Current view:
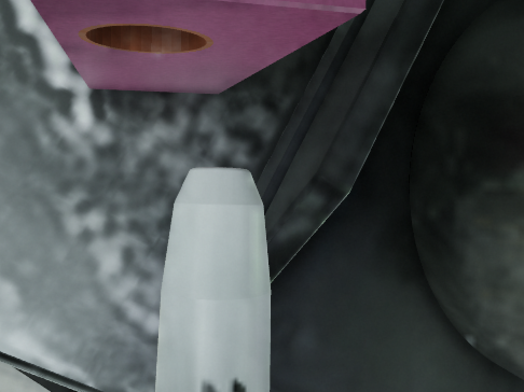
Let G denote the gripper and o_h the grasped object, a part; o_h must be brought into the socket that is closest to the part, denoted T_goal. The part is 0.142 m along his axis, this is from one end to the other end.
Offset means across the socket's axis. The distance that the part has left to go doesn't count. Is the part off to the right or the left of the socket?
It's off to the right.
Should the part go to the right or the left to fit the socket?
It should go to the left.
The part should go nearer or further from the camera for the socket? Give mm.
Further, 4.7 mm.
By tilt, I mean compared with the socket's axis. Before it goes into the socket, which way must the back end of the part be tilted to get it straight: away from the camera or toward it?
The back end must be tilted 6.2° away from the camera.
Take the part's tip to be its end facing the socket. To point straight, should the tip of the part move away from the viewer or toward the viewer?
toward
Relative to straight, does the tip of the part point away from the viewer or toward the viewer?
away
